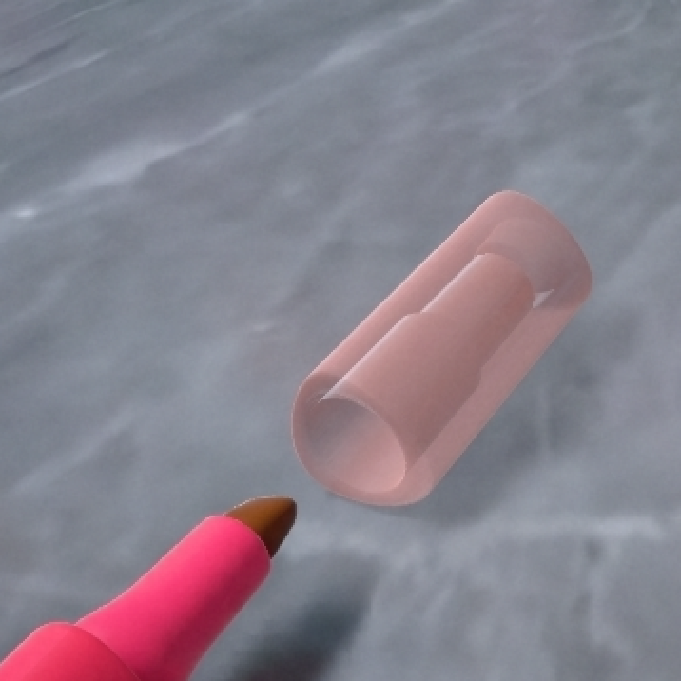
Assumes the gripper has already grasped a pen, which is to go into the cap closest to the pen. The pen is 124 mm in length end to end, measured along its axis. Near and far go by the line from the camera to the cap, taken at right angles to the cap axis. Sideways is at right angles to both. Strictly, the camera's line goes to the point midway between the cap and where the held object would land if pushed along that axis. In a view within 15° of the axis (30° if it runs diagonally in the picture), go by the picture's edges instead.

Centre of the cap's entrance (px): (354, 446)
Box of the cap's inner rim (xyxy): [306, 399, 403, 492]
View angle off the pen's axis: 54°
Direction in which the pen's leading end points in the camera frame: [0.47, -0.58, 0.66]
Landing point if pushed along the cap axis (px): (352, 429)

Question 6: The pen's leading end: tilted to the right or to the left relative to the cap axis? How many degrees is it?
1° right

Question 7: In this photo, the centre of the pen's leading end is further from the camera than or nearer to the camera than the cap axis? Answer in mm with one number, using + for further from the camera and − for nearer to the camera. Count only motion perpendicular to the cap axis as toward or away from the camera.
-1.7

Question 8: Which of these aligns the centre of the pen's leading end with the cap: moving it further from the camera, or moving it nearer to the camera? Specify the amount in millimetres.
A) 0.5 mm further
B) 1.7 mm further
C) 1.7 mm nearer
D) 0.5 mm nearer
B
